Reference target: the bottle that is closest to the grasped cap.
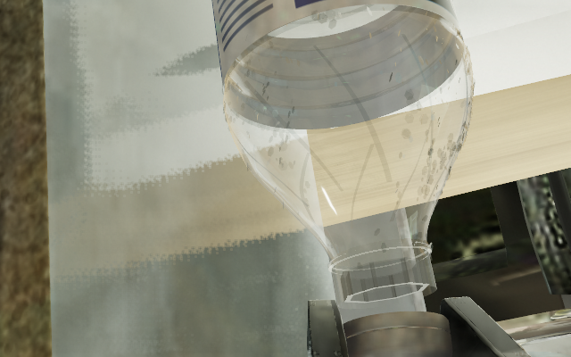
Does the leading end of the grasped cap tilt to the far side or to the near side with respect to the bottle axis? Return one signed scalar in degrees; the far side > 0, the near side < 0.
6

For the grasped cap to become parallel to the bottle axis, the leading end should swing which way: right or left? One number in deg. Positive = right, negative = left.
-4

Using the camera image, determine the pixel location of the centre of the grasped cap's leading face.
(392, 325)

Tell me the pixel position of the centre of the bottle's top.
(386, 293)

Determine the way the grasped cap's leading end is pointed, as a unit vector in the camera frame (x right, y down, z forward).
[-0.06, -0.90, 0.43]

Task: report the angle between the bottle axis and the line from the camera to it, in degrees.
80 degrees

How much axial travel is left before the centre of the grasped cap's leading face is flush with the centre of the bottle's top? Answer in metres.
0.0075 m

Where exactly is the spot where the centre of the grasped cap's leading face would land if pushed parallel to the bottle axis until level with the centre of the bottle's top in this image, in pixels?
(386, 294)
